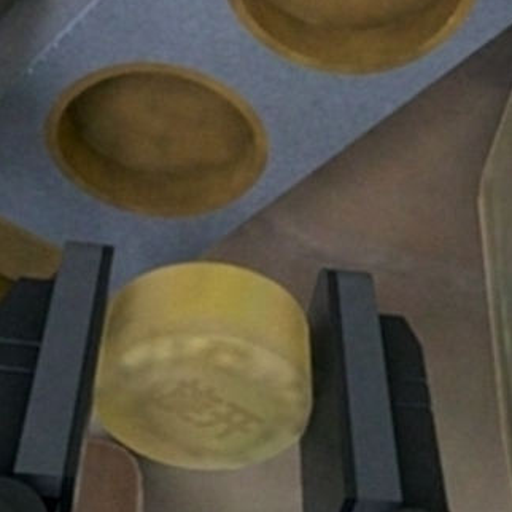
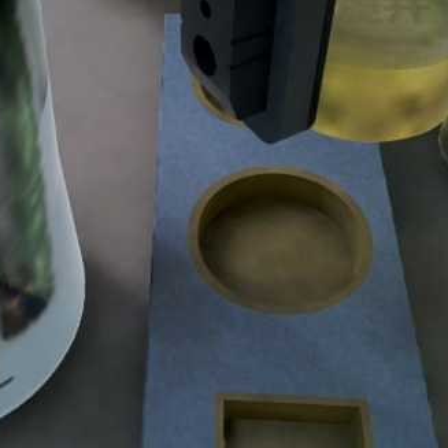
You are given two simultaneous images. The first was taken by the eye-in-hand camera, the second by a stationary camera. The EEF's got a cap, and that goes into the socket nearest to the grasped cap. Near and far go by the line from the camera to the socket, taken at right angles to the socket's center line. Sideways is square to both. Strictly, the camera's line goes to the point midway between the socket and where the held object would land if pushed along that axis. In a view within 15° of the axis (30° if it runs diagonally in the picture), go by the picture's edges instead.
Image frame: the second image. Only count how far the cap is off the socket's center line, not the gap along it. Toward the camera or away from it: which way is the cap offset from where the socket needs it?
Away
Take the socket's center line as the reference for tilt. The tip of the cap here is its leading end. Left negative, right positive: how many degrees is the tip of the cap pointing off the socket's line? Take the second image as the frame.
3°
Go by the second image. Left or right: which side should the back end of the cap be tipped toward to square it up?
Right
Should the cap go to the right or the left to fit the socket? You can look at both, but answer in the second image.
It should go to the left.
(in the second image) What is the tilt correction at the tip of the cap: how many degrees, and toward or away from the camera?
3° away from the camera
